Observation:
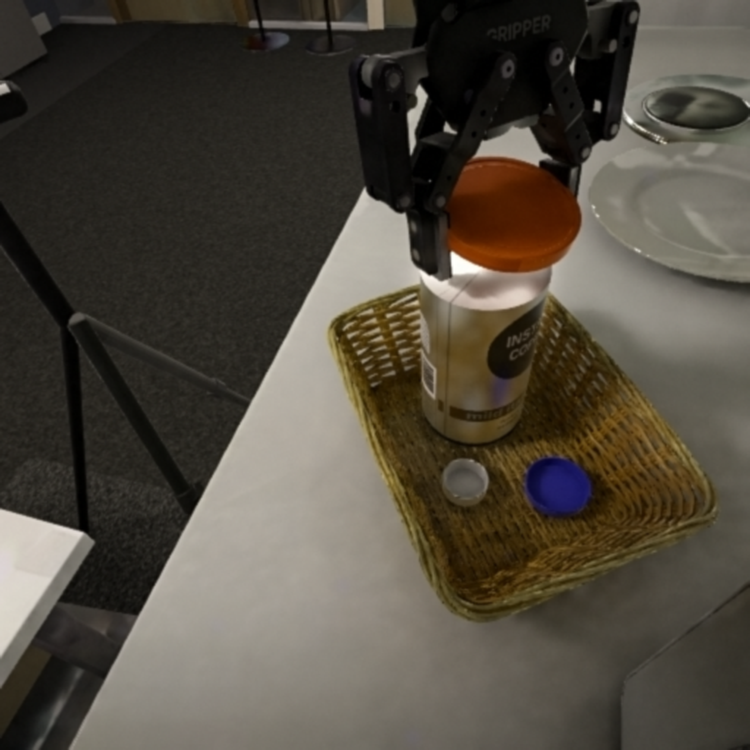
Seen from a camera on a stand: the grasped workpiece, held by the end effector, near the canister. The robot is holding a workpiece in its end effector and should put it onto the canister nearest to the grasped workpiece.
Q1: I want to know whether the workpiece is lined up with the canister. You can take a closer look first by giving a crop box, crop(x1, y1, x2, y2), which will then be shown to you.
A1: crop(400, 120, 640, 360)
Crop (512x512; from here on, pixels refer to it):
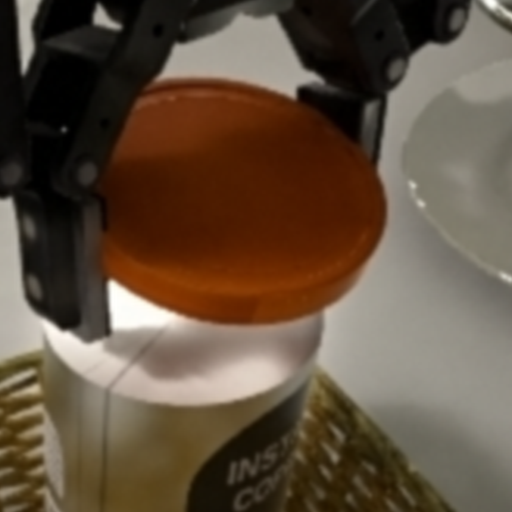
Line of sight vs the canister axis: 52°

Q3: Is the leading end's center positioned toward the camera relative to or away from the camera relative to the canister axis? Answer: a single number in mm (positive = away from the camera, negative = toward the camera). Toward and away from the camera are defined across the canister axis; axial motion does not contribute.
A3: 1.9
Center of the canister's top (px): (181, 310)
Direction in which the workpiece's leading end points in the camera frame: [-0.07, 0.53, 0.84]
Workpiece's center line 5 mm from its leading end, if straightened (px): (217, 191)

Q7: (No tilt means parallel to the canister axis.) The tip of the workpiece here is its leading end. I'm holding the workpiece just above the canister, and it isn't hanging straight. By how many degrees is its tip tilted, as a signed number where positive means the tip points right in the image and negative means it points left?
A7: -10°

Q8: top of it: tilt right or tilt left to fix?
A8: left
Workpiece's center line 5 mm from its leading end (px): (221, 193)
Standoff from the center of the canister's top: 29.5 mm
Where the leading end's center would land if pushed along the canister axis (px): (204, 307)

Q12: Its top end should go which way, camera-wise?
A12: Away from the camera.

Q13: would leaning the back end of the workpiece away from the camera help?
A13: yes
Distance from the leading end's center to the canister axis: 6.2 mm
